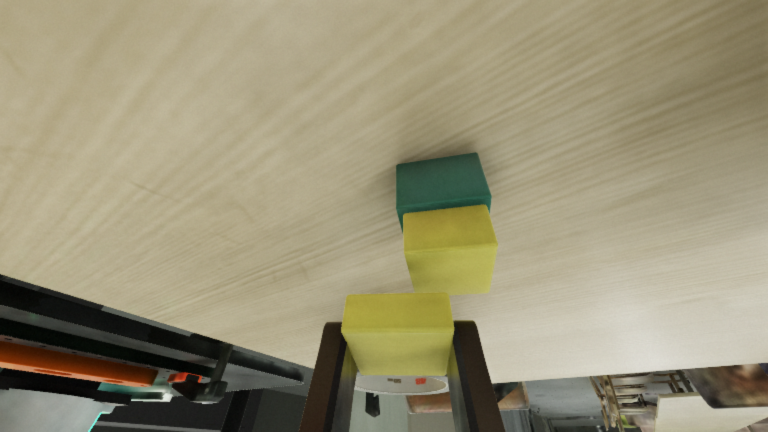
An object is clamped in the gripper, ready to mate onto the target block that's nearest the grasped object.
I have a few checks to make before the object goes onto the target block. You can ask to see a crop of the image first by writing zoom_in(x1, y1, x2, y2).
zoom_in(220, 122, 530, 432)
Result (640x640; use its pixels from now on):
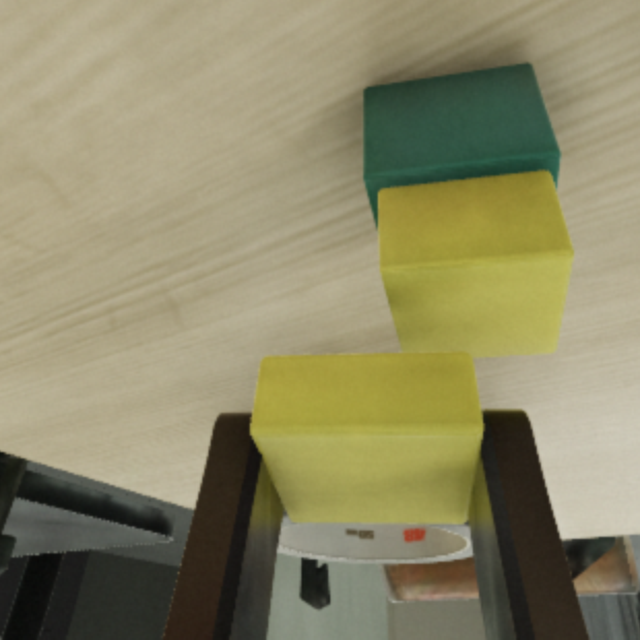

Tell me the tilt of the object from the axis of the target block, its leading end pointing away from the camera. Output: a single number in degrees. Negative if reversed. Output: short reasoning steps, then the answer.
If it were straight, the object would be seen about 70° from end-on
It's seen about 64° from end-on
Its tail end leans 70 - 64 = 6° closer to the camera, so its leading end points farther from the camera
Answer: +6

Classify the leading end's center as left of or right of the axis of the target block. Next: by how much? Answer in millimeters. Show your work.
Leading end at [371, 408], target block at [477, 317]
Gap along the axis ≈ 14.7 mm
Pushed straight on, it lands at [370, 320]
Its miss has a component of 106.6 px left
Scale that way ≈ 6.08 px/mm
Offset = 106.6 / 6.08 = 17.5 mm
Answer: 17.5 mm left

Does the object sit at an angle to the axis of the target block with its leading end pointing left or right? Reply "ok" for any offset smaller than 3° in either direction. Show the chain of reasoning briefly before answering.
Leading end at [371, 408]
10 mm back along its center line: [372, 477]
If it were straight, that would be at [372, 480]
The difference has a component of 0.7 px right
At about 7.2 px/mm, that's 0.7 / 7.2 = 0.1 mm
Its tail end leans asin(0.1 / 10) = 1° that way, so its leading end points left
Answer: ok

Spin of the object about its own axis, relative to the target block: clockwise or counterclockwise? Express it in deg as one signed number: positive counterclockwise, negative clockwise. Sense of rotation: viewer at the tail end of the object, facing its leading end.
-6

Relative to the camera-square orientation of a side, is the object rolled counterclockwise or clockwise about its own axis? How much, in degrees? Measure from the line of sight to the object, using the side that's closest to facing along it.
3° counterclockwise
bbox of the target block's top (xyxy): [377, 253, 578, 364]
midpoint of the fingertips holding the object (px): [371, 432]
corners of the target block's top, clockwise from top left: [377, 271], [578, 253], [558, 355], [403, 364]
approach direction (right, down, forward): [0.03, -0.76, 0.65]
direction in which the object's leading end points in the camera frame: [0.03, -0.68, 0.73]
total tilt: 6°
